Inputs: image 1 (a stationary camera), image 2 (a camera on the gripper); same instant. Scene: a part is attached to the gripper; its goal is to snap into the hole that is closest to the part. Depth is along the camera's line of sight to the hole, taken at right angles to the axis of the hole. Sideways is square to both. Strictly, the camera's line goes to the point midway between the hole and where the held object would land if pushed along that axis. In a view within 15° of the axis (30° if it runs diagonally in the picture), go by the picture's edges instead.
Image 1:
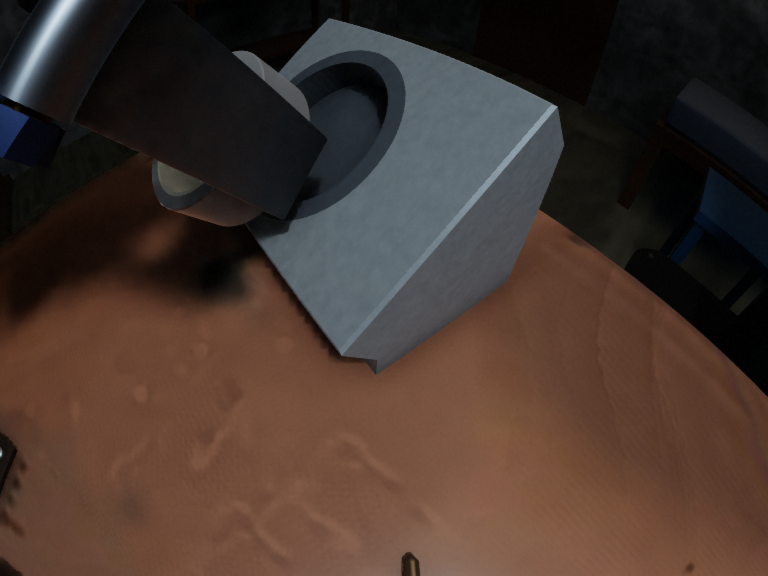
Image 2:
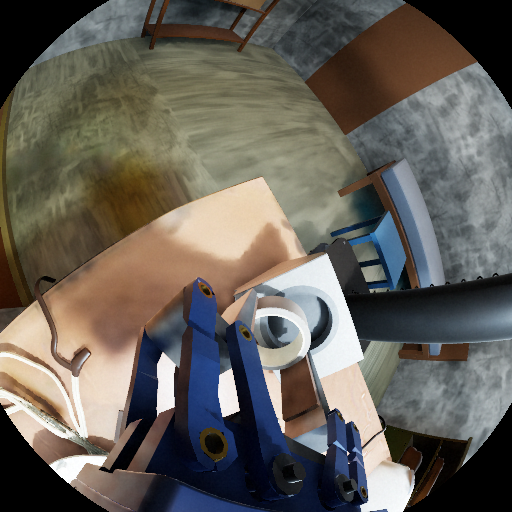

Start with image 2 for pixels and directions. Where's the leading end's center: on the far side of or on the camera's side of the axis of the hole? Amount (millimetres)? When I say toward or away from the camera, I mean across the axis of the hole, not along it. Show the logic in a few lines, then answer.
Image 2: leading end at [272, 327], hole at [300, 324]
Image 1: leading end at [247, 150], hole at [313, 126]
Let g be the gap along the axis, d the offset away from image 2's camera, and s the offset to the right in image 2
s ≈ -18.8 mm
In image 2 it looks -3.0 mm out along the axis: 0.41 g + 0.9 d + 0.14 s = -3.0
In image 1 it looks 10.6 mm out along the axis: 0.8 g - 0.58 d - 0.16 s = 10.6
Solving: g = 6.9 mm, d = -3.6 mm
=> Camera's side, 3.6 mm
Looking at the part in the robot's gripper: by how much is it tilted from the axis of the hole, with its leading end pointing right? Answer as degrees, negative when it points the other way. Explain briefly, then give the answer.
Leading end at [272, 327]
10 mm back along its center line: [272, 335]
If it were straight, that would be at [272, 333]
The difference has a component of 0.3 px left
At about 1.62 px/mm, that's 0.3 / 1.62 = 0.2 mm
Its back end leans asin(0.2 / 10) = 1° that way, so its leading end points right
=> 1
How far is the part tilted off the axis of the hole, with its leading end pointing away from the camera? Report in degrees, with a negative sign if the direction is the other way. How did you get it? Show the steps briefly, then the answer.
Leading end at [272, 327]
10 mm back along its center line: [272, 335]
If it were straight, that would be at [272, 333]
The difference has a component of 1.5 px away from the camera
At about 1.42 px/mm, that's 1.5 / 1.42 = 1.1 mm
Its back end leans asin(1.1 / 10) = 6° that way, so its leading end points towards the camera
=> -6
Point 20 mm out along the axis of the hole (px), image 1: [265, 87]
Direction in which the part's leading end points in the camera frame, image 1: [0.44, 0.12, 0.89]
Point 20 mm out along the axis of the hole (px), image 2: [303, 337]
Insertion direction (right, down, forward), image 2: [0.10, -0.07, 0.99]
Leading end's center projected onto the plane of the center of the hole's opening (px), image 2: [272, 323]
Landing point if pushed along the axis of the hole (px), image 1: [263, 160]
